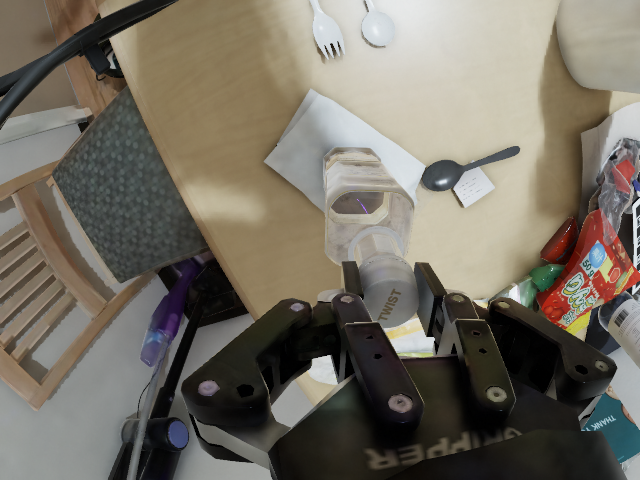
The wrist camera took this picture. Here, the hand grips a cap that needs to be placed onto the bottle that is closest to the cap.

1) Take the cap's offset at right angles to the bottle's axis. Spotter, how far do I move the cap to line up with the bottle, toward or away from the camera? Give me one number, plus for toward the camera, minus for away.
+5 mm
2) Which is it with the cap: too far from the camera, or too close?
Too far from the camera, 5 mm.
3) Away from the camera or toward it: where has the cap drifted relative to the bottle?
Away from it
